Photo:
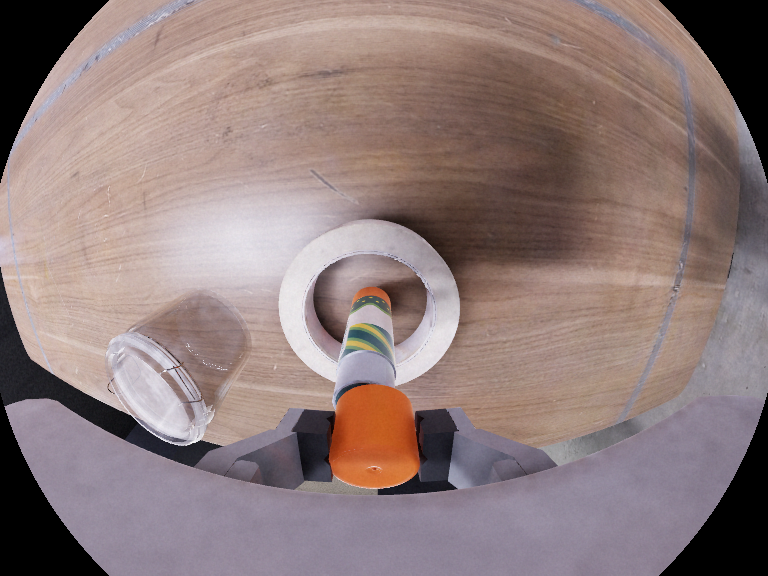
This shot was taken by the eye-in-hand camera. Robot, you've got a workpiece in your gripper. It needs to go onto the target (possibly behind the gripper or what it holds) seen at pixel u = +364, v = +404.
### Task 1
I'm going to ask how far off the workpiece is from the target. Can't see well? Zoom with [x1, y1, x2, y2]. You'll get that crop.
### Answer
[320, 340, 490, 510]
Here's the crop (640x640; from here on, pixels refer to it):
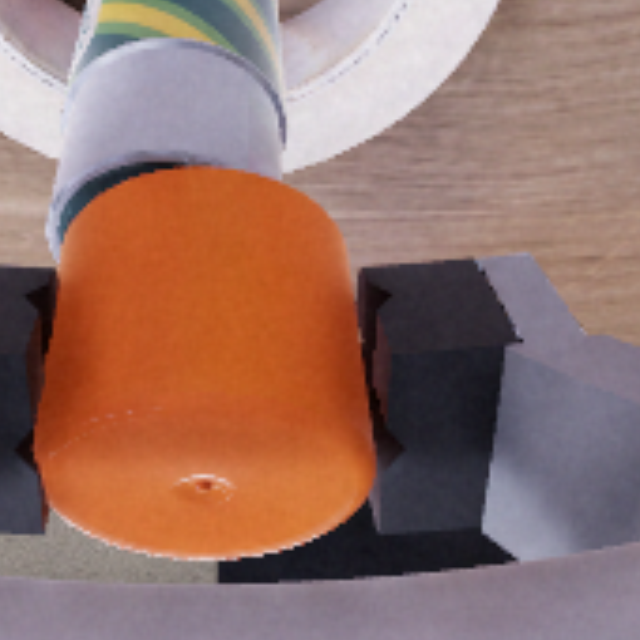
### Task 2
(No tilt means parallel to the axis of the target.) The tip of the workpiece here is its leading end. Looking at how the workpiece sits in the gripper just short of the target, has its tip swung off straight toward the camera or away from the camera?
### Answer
Its tip has swung 2° toward the camera.
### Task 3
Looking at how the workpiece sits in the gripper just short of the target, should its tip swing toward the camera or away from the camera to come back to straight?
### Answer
Its tip should swing 2° away from the camera.
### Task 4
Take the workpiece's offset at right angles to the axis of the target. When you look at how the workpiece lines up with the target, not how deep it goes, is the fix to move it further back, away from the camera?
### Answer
Yes
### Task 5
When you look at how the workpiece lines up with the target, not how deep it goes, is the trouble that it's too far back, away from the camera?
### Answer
No
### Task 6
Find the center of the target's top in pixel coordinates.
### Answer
[166, 243]
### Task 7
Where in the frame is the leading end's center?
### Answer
[204, 270]
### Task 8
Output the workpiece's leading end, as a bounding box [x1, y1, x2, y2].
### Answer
[60, 167, 348, 354]
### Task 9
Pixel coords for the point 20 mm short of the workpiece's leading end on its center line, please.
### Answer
[203, 448]
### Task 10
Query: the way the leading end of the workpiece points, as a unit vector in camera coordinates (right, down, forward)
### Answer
[-0.02, -0.37, 0.93]
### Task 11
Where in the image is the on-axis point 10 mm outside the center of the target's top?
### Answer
[161, 315]
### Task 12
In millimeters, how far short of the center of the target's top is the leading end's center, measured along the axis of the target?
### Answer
8.2 mm
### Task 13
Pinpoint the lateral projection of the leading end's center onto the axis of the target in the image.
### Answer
[162, 301]
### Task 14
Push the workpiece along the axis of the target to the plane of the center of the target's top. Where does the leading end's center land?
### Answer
[205, 212]
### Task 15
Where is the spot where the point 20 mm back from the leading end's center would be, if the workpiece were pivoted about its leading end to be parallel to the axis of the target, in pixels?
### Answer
[200, 443]
